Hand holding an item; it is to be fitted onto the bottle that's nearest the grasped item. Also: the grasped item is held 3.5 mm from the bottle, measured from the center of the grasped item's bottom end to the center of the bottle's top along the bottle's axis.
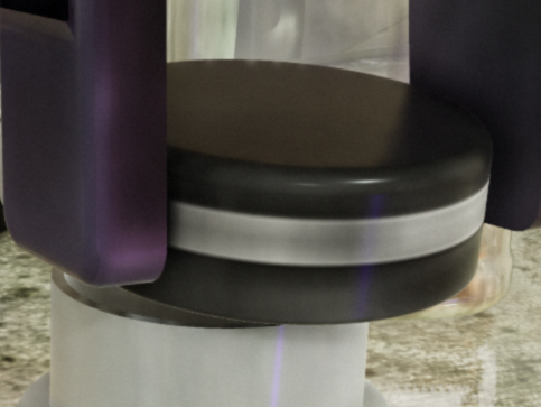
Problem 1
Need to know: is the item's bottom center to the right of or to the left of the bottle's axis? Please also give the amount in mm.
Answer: right, 6 mm

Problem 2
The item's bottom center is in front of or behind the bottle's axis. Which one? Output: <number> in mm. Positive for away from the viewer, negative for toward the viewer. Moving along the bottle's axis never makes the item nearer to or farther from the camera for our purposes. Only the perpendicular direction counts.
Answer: -2

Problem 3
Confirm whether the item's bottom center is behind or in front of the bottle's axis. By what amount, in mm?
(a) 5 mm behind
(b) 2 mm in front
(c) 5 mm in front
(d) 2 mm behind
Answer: b

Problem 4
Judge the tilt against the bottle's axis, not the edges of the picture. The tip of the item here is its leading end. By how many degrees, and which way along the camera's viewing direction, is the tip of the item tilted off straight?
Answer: 2.9° away from the camera

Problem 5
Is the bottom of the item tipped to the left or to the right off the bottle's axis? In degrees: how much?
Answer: left, 1.5°

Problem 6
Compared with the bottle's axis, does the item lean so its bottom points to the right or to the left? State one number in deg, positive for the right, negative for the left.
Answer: -1.5

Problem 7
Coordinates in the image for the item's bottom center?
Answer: (278, 247)

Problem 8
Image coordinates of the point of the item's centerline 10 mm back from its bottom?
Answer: (285, 151)

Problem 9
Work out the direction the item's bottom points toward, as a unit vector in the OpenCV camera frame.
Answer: [-0.12, 0.93, 0.34]

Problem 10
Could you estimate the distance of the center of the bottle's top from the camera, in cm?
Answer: 15.9 cm

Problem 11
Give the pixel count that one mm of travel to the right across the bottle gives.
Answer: 10.1

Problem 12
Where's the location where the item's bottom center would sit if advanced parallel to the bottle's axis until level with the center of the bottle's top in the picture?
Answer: (276, 279)

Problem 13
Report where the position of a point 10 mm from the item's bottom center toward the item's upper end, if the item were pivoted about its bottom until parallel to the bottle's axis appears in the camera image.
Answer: (283, 149)
